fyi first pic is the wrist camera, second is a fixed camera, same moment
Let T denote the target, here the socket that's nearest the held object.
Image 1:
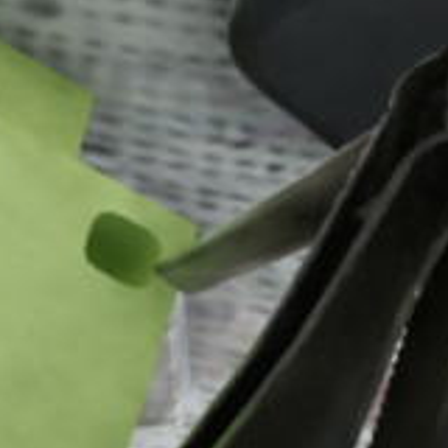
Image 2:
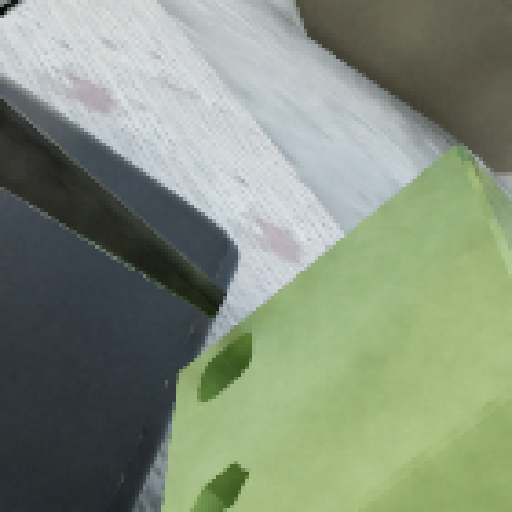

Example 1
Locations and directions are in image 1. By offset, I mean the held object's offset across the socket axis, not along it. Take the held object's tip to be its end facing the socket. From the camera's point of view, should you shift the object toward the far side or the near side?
The near side
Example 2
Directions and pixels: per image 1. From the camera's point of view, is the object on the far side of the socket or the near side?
The far side
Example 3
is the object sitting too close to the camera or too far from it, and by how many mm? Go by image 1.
too far from the camera, 1.4 mm
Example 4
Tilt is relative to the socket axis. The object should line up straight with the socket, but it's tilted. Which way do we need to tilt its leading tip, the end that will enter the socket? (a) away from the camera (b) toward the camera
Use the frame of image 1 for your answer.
a
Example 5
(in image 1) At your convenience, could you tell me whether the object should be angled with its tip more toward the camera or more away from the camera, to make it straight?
Away
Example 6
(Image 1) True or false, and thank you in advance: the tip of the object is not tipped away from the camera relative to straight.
True
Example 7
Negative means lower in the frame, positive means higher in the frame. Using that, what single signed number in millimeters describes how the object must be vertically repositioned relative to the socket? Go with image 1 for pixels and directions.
+5.3 mm
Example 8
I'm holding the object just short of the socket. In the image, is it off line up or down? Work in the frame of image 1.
down
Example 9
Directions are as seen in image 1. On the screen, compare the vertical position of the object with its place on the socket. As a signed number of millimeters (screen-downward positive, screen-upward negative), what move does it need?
-5.3 mm
